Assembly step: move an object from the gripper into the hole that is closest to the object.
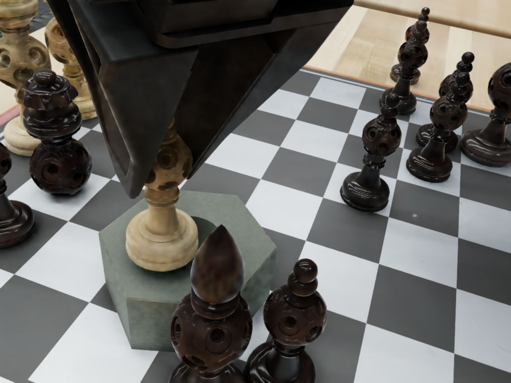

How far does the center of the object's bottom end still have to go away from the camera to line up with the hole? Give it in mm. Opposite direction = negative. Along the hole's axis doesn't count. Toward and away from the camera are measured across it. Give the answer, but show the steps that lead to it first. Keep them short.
Bottom at (162, 246), hole at (188, 239)
Gap along the axis ≈ 4.5 mm
Pushed straight in, it lands at (163, 254)
Its miss has a component of 14.0 px towards the camera
Scale that way ≈ 1.75 px/mm
Offset = 14.0 / 1.75 = 8.0 mm
Answer: +8.0
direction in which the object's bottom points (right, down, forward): [-0.10, 0.77, 0.62]
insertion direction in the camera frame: [-0.10, 0.77, 0.63]
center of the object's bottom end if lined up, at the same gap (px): (188, 231)
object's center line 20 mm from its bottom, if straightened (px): (161, 209)
